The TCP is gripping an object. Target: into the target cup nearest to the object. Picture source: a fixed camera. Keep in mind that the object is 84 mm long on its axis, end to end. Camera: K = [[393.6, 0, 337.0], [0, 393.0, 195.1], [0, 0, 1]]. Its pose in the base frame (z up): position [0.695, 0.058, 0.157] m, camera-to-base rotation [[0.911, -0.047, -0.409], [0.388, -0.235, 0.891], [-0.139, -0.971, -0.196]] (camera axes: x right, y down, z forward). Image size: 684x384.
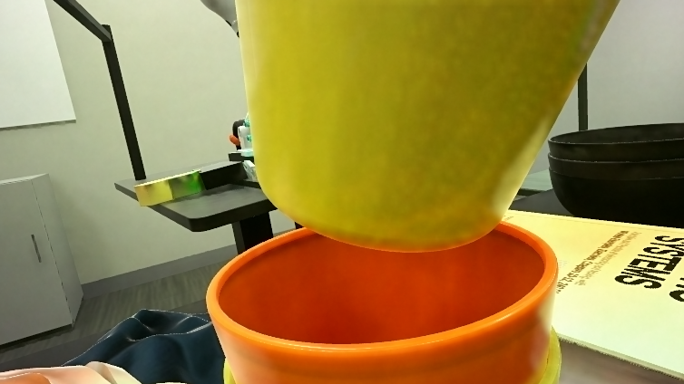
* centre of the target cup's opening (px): [372, 254]
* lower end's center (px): [376, 195]
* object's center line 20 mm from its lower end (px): [390, 114]
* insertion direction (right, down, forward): [0.14, 0.97, 0.20]
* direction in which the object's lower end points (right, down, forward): [-0.12, 0.89, 0.43]
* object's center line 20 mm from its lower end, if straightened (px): [365, 112]
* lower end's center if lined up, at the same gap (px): [365, 200]
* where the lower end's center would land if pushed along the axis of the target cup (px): [382, 248]

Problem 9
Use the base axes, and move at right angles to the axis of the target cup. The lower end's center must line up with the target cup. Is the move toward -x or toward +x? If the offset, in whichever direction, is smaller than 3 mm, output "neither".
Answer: neither

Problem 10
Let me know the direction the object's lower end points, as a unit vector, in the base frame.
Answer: [-0.33, 0.13, -0.94]

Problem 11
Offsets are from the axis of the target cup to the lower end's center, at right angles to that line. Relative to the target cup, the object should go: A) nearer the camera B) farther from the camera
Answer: A

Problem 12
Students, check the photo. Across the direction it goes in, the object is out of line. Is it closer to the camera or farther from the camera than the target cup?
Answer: Farther

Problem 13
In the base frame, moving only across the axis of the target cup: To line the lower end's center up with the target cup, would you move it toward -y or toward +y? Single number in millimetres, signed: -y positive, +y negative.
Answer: +4.3

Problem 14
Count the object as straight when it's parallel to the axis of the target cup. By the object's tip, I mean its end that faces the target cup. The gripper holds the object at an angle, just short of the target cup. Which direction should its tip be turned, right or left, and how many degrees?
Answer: Right, 15 degrees

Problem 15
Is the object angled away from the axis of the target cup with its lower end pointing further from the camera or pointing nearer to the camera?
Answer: further
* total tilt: 21 deg
